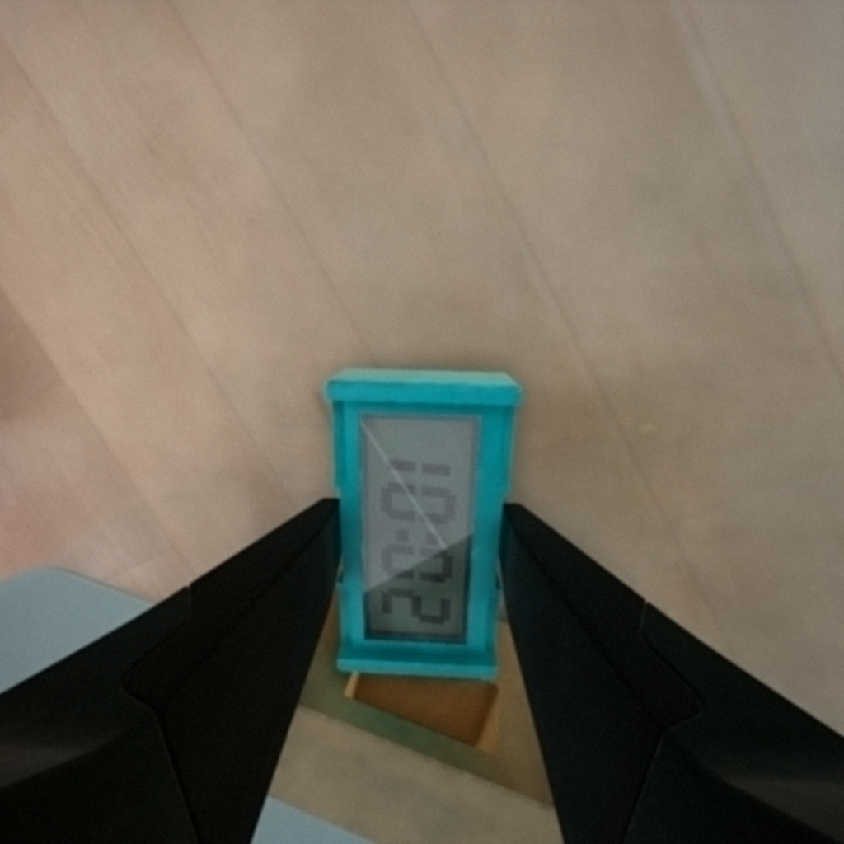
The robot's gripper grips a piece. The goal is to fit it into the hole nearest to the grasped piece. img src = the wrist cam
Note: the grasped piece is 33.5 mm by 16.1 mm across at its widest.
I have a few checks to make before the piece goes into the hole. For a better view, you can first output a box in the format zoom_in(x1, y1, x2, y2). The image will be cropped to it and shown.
zoom_in(100, 324, 620, 844)
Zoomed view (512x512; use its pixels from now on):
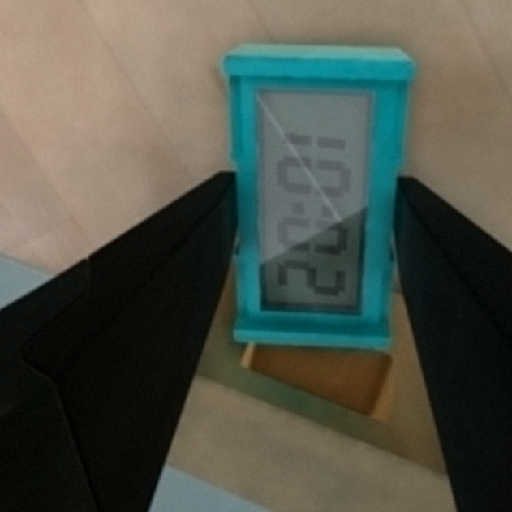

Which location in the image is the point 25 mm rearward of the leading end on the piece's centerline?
(315, 222)

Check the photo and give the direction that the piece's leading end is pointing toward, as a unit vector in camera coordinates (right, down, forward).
[-0.02, 0.96, 0.27]

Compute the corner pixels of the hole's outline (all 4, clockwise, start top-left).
(264, 308), (392, 356), (392, 425), (239, 365)

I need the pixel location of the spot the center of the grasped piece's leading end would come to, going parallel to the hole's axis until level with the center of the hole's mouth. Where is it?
(304, 346)

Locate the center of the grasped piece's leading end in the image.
(313, 316)

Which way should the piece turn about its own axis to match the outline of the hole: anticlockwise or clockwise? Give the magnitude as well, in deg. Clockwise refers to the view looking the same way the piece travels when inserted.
9° clockwise

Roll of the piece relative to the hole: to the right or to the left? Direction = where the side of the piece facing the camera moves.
Right

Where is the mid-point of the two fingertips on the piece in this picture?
(316, 197)

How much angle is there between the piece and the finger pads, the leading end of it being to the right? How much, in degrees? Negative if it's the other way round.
0

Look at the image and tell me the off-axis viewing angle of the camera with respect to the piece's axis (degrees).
45

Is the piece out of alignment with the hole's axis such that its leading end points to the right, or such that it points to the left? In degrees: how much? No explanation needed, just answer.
13° right

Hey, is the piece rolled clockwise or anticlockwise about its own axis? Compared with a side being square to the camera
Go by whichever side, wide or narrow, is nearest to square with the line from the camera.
Clockwise

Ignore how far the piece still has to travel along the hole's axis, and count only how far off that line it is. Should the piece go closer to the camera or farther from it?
Closer

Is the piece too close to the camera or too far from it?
Too far

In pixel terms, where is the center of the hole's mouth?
(321, 360)
